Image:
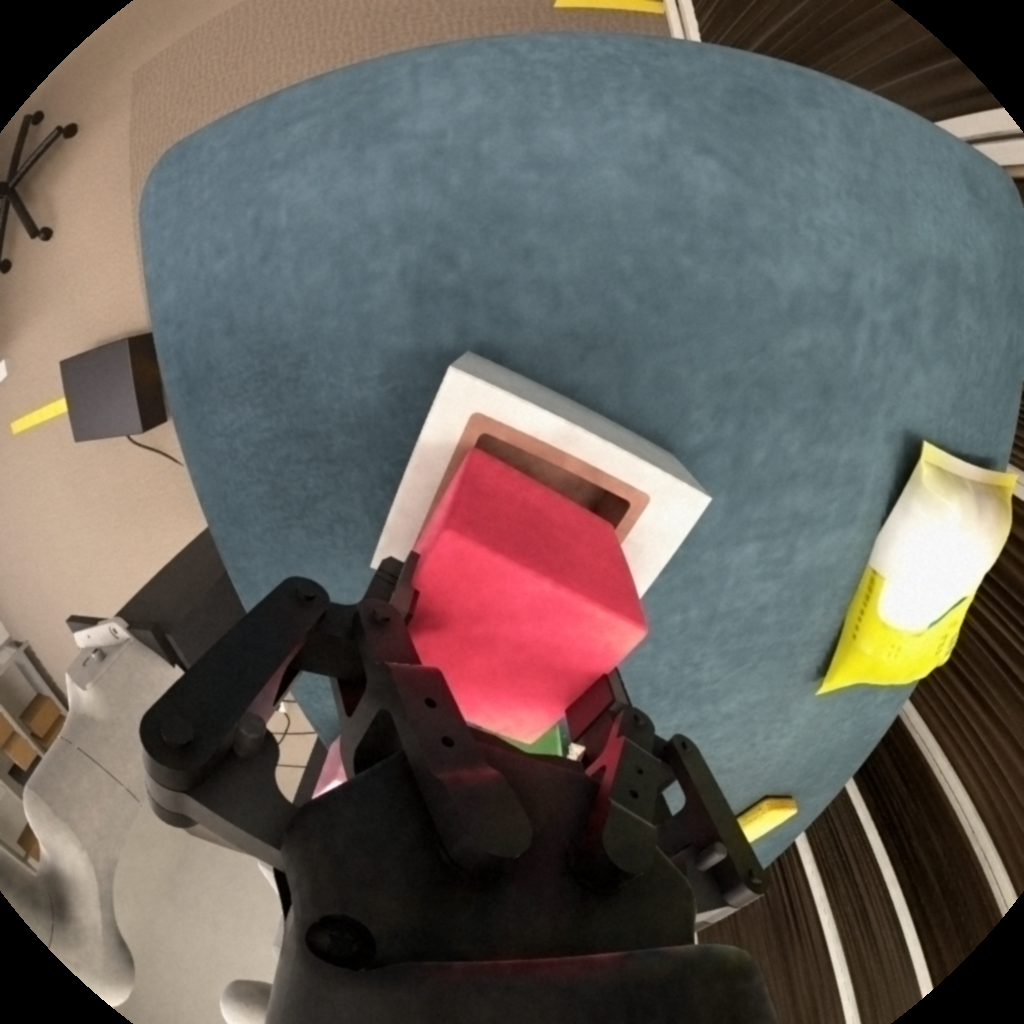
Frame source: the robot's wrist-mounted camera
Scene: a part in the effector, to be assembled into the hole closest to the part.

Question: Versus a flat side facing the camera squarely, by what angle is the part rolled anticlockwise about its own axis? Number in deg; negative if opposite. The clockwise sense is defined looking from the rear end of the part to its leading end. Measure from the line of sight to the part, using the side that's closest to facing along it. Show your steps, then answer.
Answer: Across its leading end, its midline runs from x=435, y=510 to x=569, y=579
Square to the camera, that would run from x=427, y=540 to x=582, y=553
So it's rolled about 26° clockwise
Answer: -26

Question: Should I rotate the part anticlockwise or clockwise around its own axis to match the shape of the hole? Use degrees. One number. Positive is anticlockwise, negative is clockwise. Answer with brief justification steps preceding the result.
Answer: Across its leading end, its midline runs from x=435, y=510 to x=569, y=579
Matched to the hole, that would run from x=432, y=516 to x=572, y=575
So it's rolled about 5° clockwise
Answer: 5

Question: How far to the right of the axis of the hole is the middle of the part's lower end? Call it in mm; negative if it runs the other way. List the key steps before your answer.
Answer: Leading end at x=505, y=547, hole at x=522, y=535
Gap along the axis ≈ 2.3 mm
Pushed straight in, it lands at x=505, y=544
Its miss has a component of 16.8 px to the left
Scale that way ≈ 2.24 px/mm
Offset = 16.8 / 2.24 = 7.5 mm
Answer: -7.5

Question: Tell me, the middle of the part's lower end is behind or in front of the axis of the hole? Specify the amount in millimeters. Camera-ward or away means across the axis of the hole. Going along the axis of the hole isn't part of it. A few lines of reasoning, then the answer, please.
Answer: Leading end at x=505, y=547, hole at x=522, y=535
Gap along the axis ≈ 2.3 mm
Pushed straight in, it lands at x=505, y=544
Its miss has a component of 9.8 px away from the viewer
Scale that way ≈ 1.94 px/mm
Offset = 9.8 / 1.94 = 5.1 mm
Answer: 5.1 mm behind

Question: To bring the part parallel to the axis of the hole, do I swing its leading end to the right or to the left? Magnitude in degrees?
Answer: 0°

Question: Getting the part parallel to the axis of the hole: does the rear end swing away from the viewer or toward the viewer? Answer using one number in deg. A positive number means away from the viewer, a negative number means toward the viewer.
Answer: -1
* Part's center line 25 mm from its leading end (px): x=502, y=580
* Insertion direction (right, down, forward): [0.02, -0.45, 0.90]
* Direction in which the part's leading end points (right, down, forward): [0.03, -0.45, 0.89]
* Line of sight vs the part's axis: 32°
